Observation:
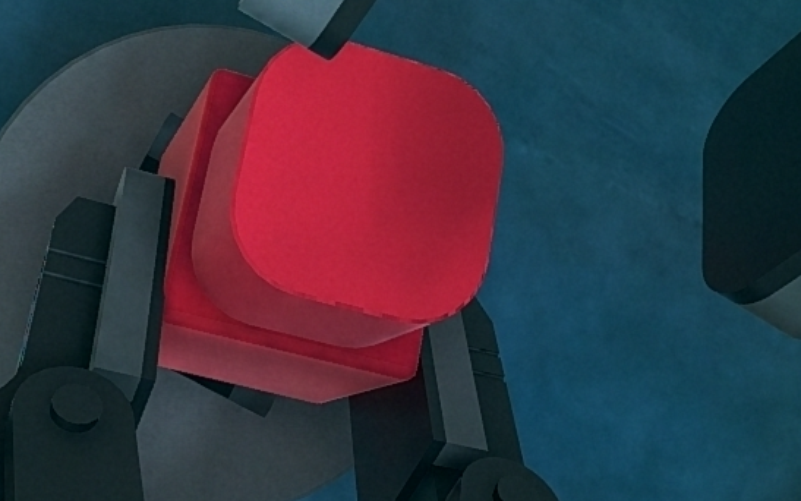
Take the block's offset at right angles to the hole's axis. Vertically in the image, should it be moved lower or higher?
Higher
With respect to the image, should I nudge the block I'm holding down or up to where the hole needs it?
up
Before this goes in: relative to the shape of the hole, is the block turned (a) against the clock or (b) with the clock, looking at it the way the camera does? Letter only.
a
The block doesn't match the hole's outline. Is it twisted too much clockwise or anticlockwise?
anticlockwise
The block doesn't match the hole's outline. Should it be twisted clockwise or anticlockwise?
clockwise
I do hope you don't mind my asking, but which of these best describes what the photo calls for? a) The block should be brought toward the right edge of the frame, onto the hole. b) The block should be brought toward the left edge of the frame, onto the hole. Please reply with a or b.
b
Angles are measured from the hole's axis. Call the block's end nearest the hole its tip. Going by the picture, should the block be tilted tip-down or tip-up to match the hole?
tip-up
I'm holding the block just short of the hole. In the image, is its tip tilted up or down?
Down
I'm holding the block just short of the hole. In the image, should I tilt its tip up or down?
Up
